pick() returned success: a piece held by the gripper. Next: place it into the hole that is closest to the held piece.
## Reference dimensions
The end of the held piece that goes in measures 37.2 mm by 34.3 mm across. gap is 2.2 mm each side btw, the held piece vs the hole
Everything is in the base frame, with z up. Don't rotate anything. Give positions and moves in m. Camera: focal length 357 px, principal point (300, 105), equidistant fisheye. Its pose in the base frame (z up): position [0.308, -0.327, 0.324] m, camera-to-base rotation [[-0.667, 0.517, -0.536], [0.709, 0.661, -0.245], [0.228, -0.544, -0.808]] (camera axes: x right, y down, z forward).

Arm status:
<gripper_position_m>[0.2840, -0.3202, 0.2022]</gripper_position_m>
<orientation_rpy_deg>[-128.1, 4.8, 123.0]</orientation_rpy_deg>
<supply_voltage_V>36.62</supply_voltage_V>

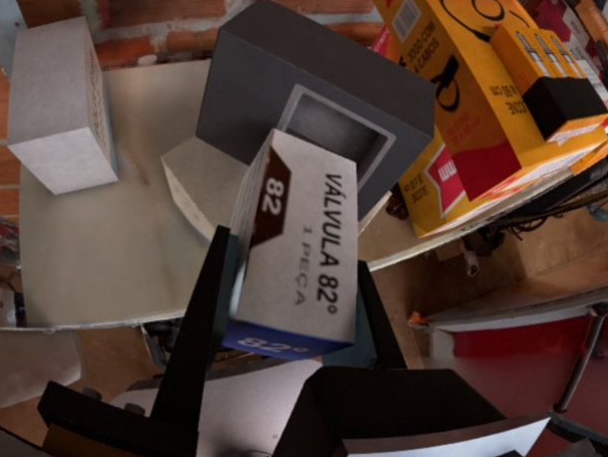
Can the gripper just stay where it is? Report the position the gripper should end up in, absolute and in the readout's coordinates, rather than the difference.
[0.2840, -0.3202, 0.2022]
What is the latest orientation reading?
[-128.1, 4.8, 123.0]
